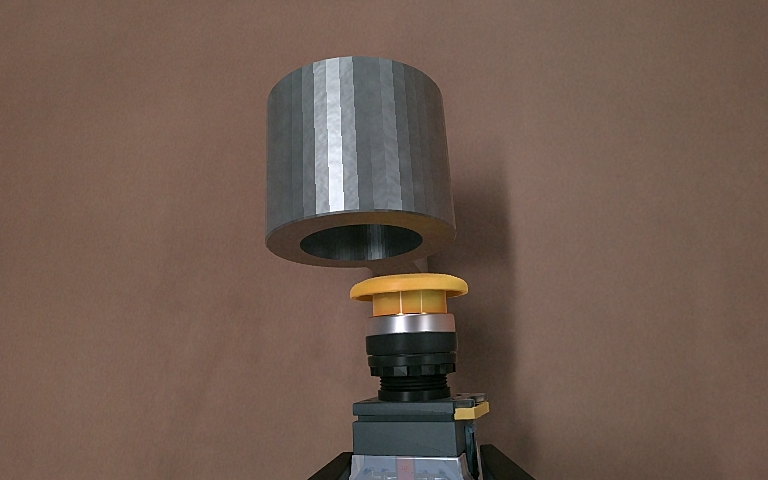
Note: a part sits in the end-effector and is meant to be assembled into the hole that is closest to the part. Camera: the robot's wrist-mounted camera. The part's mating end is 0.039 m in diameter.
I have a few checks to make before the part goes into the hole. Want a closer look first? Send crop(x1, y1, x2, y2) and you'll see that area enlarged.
crop(230, 30, 660, 460)
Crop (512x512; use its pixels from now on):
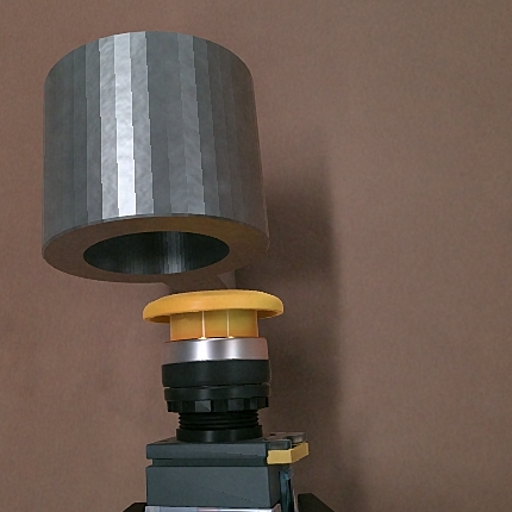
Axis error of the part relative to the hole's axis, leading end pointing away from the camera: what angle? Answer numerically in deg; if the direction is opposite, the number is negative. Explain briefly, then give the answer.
If it were straight, the part would be seen about 77° from end-on
It's seen about 82° from end-on
Its tail end leans 82 - 77 = 5° further from the camera, so its leading end points nearer to the camera
So: -5
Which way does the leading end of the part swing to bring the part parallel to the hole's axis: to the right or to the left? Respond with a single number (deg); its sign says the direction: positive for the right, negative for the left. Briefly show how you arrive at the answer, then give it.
Leading end at (212, 294)
50 mm back along its center line: (222, 482)
If it were straight, that would be at (225, 483)
The difference has a component of 2.3 px to the left
At about 3.82 px/mm, that's 2.3 / 3.82 = 0.6 mm
Its tail end leans asin(0.6 / 50) = 1° that way, so its leading end points to the right
So: -1
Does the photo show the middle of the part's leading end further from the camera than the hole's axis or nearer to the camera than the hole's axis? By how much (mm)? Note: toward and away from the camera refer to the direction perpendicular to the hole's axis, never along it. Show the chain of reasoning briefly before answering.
Leading end at (212, 294), hole at (156, 255)
Gap along the axis ≈ 12.7 mm
Pushed straight in, it lands at (209, 251)
Its miss has a component of 0.4 px nearer to the camera
Scale that way ≈ 1.01 px/mm
Offset = 0.4 / 1.01 = 0.4 mm
So: Nearer, 0.4 mm
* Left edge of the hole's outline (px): (84, 259)
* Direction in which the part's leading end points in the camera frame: [-0.05, -0.98, 0.21]
